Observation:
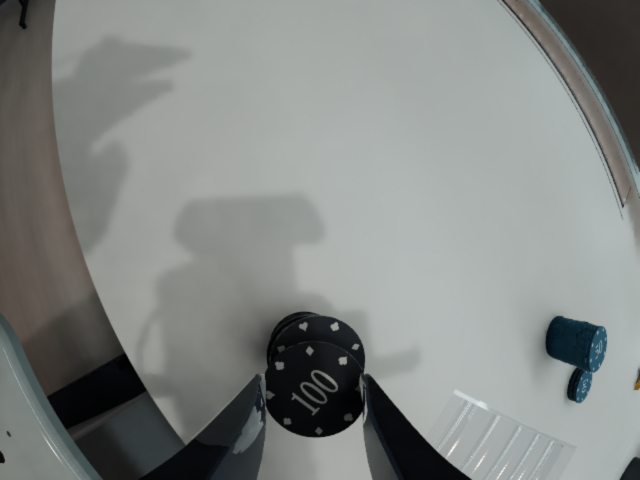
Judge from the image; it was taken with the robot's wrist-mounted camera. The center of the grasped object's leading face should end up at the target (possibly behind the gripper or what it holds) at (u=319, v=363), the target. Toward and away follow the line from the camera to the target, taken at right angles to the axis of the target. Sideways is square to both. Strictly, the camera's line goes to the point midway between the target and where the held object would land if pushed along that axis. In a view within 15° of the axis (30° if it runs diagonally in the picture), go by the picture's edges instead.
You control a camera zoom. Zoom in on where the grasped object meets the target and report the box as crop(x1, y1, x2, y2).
crop(240, 250, 470, 480)
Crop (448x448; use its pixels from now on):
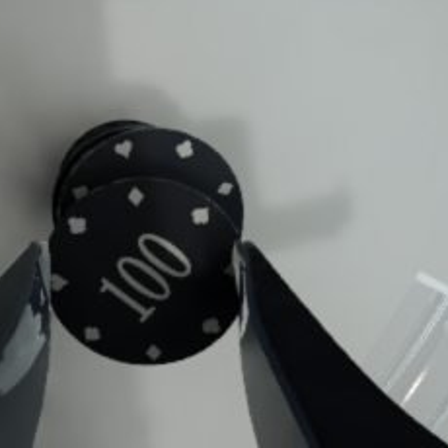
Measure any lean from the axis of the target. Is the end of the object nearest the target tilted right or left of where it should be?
right
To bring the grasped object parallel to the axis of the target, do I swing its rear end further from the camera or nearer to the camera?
further
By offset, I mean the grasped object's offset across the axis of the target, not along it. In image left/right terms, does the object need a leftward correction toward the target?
No
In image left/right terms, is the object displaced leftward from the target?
Yes
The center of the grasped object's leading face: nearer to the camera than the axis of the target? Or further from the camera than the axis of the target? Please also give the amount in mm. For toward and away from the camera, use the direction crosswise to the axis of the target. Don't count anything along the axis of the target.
further, 5 mm
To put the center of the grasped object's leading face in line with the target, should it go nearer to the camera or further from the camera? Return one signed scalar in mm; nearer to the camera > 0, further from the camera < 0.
5
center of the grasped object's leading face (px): (145, 273)
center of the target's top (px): (154, 221)
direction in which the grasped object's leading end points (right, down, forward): [0.04, 0.17, 0.98]
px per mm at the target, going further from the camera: 4.6
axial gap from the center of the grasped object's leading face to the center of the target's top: 8 mm
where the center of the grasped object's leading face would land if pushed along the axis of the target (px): (138, 259)
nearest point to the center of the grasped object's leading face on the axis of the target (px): (163, 232)
